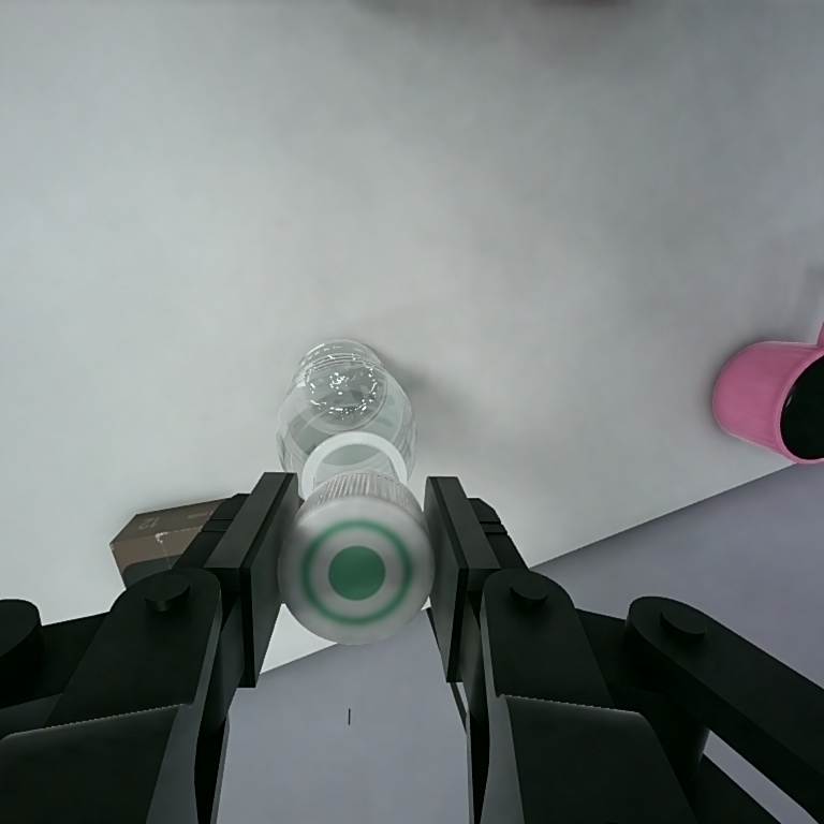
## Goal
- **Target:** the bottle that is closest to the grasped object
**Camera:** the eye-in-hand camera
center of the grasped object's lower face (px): (361, 532)
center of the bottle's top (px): (360, 510)
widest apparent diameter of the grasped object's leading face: 129 px
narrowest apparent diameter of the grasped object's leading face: 123 px
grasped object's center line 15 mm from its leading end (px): (358, 561)
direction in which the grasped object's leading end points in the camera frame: [-0.08, -0.11, 0.99]
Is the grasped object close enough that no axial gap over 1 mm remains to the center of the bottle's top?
no
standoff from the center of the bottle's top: 13.9 mm
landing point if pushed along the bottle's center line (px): (357, 504)
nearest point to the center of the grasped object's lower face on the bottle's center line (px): (364, 539)
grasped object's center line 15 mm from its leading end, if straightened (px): (368, 572)
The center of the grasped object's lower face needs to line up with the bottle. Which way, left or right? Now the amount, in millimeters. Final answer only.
right, 0.5 mm
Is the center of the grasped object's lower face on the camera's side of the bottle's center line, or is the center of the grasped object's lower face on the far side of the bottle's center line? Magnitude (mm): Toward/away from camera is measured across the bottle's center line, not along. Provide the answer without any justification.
camera's side, 2.0 mm
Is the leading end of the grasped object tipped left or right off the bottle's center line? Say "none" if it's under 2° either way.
right
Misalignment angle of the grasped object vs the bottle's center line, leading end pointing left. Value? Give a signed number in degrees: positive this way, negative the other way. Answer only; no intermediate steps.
-6
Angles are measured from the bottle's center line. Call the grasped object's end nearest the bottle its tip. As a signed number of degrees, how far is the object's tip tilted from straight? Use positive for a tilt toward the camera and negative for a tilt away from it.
-10°
